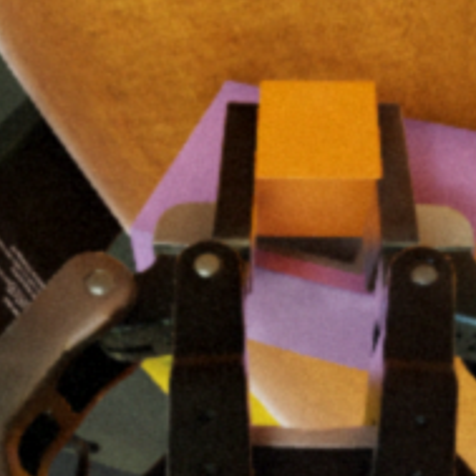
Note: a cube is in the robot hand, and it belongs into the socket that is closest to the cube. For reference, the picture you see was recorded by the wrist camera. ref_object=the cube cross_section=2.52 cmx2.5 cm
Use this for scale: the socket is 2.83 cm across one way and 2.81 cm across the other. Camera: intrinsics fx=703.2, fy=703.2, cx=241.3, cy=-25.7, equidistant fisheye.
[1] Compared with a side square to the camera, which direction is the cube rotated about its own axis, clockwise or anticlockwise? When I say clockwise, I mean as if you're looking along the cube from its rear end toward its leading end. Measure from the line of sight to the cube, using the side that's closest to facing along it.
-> anticlockwise
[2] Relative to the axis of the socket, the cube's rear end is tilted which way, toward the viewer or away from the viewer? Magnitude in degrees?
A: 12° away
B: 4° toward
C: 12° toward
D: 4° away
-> C
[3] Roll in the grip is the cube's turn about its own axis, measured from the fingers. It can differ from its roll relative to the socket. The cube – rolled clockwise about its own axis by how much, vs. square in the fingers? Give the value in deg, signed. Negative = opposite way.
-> 0
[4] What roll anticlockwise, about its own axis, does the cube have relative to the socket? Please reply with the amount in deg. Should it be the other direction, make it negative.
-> 17
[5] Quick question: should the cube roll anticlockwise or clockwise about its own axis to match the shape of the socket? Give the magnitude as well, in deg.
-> clockwise, 17°
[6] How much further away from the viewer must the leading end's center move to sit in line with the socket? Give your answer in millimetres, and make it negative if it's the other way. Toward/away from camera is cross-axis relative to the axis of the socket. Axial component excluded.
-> -0.4
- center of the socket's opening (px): (311, 206)
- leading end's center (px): (313, 189)
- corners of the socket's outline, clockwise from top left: (275, 154), (381, 178), (353, 264), (235, 233)
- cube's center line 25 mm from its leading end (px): (318, 128)
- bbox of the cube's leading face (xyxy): [257, 145, 369, 237]
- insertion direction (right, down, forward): [0.02, 0.87, 0.50]
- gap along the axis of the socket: 5.4 mm
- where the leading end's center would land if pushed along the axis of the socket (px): (312, 205)
